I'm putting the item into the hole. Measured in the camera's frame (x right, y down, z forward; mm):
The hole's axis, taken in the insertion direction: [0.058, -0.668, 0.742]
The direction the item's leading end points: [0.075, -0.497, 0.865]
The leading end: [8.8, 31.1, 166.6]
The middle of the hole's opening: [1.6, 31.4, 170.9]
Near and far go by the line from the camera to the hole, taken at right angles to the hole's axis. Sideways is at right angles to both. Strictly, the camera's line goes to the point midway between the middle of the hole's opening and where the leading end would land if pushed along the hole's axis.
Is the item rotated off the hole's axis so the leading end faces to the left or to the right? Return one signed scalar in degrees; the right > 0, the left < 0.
+1
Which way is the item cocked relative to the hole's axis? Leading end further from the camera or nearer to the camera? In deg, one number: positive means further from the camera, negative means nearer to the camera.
+12
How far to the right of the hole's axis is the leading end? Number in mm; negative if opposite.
+7
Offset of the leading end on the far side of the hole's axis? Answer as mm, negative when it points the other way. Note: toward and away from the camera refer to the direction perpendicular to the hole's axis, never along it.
-3
